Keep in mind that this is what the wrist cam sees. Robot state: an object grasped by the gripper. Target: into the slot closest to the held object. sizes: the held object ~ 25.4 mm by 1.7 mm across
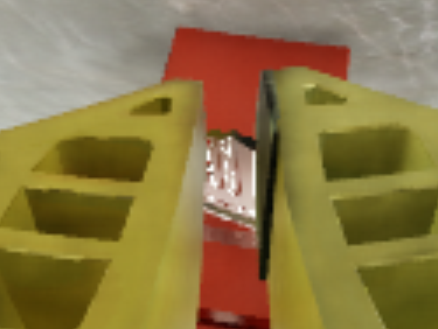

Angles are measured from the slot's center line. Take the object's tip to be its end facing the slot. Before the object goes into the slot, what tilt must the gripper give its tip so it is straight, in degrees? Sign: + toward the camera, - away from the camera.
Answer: +5°
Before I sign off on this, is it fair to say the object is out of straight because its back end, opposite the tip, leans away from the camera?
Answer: No
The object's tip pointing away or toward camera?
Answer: away
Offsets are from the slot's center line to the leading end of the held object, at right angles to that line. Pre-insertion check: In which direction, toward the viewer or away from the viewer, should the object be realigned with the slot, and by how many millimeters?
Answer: Away from the viewer, 3.3 mm
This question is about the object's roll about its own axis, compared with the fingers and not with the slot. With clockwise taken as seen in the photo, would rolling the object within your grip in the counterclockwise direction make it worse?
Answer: No
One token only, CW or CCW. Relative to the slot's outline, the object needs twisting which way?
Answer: CCW
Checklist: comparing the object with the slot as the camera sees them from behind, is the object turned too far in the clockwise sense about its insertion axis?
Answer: Yes
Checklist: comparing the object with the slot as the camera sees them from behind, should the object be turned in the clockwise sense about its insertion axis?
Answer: No
